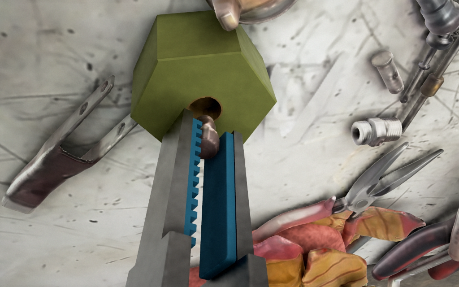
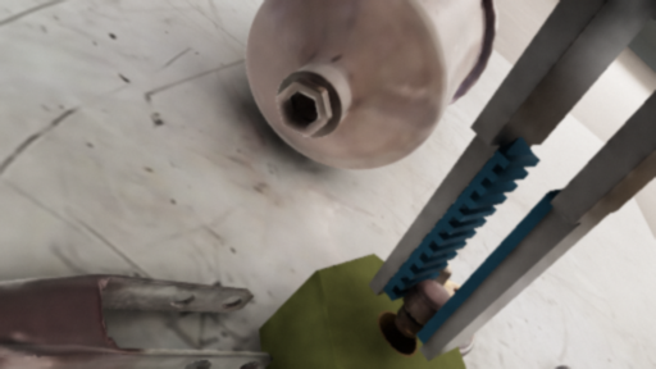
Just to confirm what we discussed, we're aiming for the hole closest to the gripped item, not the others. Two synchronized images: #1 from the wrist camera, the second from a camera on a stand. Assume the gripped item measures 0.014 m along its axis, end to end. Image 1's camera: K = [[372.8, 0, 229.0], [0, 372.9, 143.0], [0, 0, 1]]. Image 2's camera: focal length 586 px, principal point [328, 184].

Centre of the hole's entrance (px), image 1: [204, 110]
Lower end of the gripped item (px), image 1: [204, 121]
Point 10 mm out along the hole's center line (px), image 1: [207, 129]
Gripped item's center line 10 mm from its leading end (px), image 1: [203, 141]
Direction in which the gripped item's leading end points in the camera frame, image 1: [-0.01, -0.74, 0.67]
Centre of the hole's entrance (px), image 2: [398, 332]
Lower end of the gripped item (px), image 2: [406, 326]
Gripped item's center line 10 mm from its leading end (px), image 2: [427, 303]
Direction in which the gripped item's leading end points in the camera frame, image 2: [-0.48, 0.72, 0.50]
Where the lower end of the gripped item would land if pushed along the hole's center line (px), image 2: [395, 335]
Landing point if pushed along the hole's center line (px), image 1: [203, 113]

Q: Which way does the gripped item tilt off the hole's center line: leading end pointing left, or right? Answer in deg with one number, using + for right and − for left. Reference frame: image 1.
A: 7

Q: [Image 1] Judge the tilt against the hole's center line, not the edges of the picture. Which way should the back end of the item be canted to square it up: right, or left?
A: It should be canted right.

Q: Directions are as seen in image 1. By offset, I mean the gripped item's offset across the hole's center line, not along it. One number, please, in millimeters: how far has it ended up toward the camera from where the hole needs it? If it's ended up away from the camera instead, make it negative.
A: -1.7 mm

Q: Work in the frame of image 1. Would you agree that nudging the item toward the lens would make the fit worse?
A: No

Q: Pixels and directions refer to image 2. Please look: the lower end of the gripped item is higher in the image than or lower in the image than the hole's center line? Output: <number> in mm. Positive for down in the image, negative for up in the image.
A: 0.1
